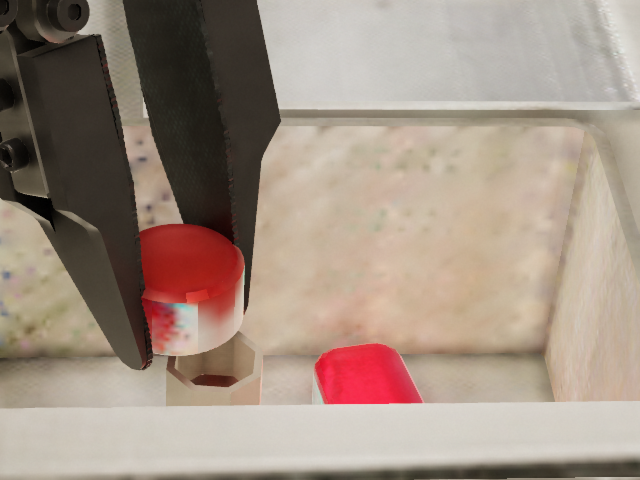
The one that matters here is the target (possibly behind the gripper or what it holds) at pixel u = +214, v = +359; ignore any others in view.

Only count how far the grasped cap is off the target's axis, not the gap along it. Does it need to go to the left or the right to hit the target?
right
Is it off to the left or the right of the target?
left
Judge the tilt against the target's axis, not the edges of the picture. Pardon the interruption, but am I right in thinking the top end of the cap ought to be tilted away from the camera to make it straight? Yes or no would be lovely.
No
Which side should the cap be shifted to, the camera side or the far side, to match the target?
The camera side, 2 mm.
